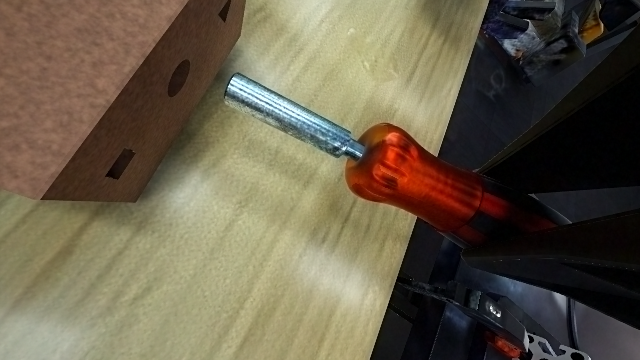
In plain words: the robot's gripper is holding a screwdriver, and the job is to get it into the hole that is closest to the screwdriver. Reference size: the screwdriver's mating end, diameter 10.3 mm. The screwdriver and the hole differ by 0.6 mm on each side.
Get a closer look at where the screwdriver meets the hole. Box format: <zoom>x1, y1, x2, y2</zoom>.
<zoom>140, 0, 350, 210</zoom>
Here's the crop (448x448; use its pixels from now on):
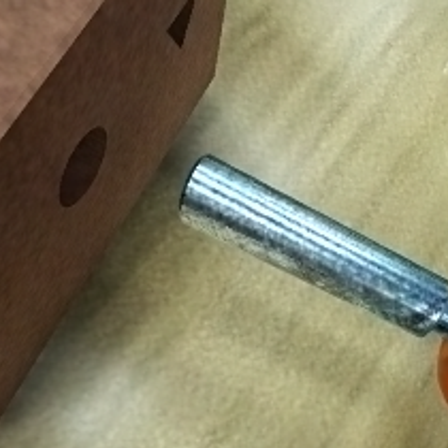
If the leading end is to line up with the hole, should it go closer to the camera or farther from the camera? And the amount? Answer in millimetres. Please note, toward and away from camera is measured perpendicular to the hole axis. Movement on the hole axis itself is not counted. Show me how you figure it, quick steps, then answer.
Leading end at (192, 187), hole at (83, 167)
Gap along the axis ≈ 11.8 mm
Pushed straight in, it lands at (109, 137)
Its miss has a component of 9.5 px farther from the camera
Scale that way ≈ 2.64 px/mm
Offset = 9.5 / 2.64 = 3.6 mm
So: Closer, 3.6 mm
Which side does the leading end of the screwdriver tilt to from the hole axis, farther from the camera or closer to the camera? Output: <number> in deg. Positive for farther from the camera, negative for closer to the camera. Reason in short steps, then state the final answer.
If it were straight, the screwdriver would be seen about 82° from end-on
It's seen about 77° from end-on
Its rear end leans 82 - 77 = 5° closer to the camera, so its leading end points farther from the camera
So: 5
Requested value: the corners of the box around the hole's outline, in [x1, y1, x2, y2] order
[58, 126, 106, 207]
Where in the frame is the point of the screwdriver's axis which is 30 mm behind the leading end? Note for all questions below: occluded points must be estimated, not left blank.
(378, 281)
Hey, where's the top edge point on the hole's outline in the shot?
(103, 127)
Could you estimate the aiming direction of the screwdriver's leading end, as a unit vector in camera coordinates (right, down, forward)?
[-0.88, -0.40, -0.24]
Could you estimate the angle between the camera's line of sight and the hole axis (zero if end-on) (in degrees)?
73°
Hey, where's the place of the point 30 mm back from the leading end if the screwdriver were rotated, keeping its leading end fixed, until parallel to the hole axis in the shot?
(369, 292)
